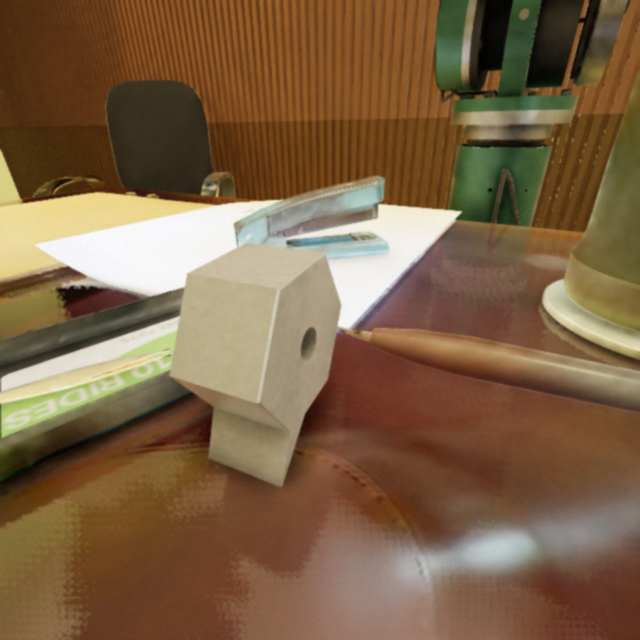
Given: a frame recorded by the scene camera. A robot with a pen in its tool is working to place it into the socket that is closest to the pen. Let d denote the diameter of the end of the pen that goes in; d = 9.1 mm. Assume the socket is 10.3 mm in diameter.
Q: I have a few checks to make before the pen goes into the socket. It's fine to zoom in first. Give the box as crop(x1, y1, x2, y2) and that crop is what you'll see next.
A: crop(250, 250, 450, 450)
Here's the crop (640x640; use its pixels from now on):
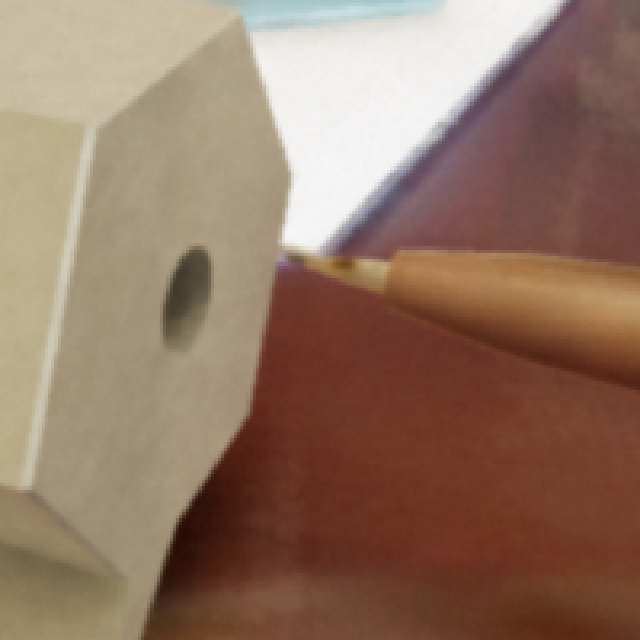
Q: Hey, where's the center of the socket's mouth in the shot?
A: [188, 301]
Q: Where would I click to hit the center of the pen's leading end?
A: [305, 261]
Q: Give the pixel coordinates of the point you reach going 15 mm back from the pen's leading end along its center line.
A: [466, 294]
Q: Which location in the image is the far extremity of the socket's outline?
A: [209, 304]
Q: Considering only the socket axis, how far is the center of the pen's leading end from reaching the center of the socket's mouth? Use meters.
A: 0.0080 m
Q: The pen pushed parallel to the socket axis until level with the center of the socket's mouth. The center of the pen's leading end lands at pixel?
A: [226, 245]
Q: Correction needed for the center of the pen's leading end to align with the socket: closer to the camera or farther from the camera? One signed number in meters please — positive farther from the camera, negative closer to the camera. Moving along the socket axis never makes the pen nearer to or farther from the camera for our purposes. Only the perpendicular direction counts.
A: -0.0062
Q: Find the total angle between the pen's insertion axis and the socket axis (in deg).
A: 0.7
